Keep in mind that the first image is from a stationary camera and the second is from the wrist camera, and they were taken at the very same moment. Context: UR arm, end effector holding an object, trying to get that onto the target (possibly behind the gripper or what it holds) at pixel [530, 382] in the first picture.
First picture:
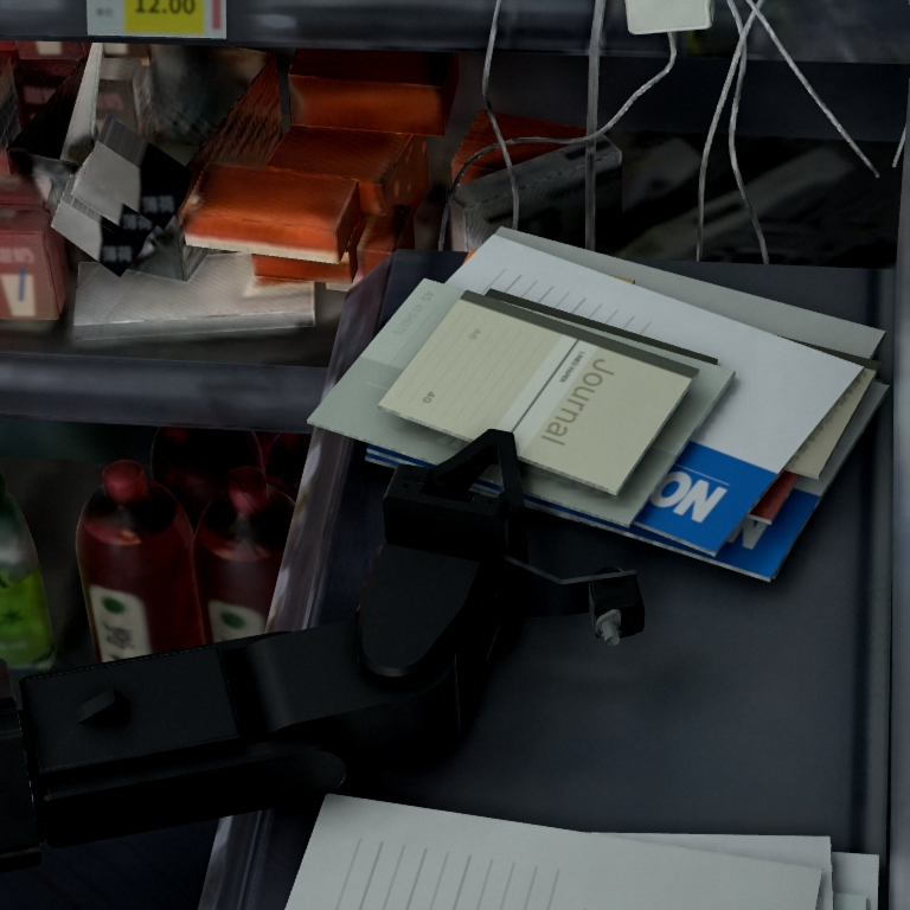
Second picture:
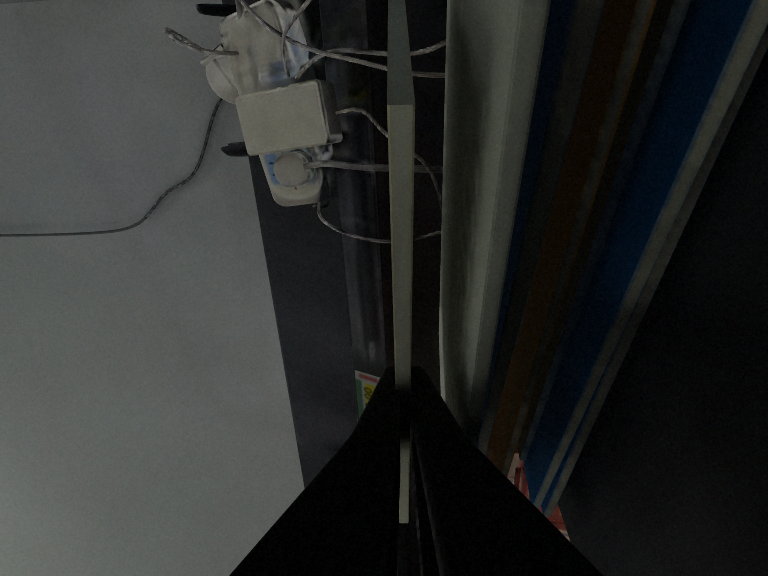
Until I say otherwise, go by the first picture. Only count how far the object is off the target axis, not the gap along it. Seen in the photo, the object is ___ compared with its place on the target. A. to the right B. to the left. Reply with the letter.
A

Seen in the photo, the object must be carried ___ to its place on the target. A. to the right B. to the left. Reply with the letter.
B

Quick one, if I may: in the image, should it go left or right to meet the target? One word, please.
left

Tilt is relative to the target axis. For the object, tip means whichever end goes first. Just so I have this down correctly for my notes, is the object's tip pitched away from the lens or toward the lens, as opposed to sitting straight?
Away

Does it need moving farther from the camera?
Yes.

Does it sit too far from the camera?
No.

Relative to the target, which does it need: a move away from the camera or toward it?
away
